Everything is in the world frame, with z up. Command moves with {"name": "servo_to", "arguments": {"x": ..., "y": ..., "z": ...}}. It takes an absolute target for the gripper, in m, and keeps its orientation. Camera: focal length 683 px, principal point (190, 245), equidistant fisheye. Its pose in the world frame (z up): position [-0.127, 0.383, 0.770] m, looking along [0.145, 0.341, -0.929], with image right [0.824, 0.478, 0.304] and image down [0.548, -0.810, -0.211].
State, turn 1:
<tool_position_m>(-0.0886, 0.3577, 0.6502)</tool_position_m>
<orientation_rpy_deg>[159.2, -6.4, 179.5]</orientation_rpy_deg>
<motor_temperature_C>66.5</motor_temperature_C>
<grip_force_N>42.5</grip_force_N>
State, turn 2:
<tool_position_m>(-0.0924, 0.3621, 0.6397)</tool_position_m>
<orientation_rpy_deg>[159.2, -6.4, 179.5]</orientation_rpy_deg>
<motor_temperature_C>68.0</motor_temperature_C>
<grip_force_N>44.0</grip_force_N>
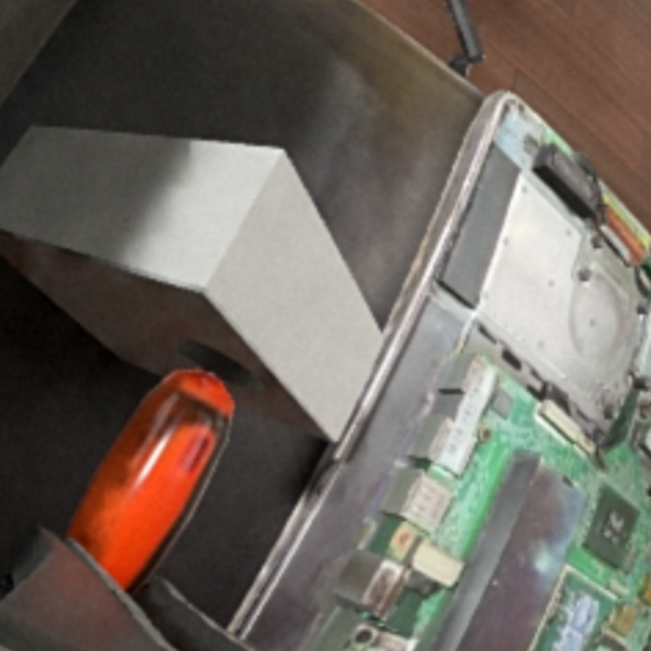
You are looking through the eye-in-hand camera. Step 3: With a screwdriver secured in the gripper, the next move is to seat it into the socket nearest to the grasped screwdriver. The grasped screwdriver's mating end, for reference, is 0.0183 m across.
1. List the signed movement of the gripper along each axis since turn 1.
(-0.0038, 0.0044, -0.0105)

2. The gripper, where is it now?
(-0.0924, 0.3621, 0.6397)
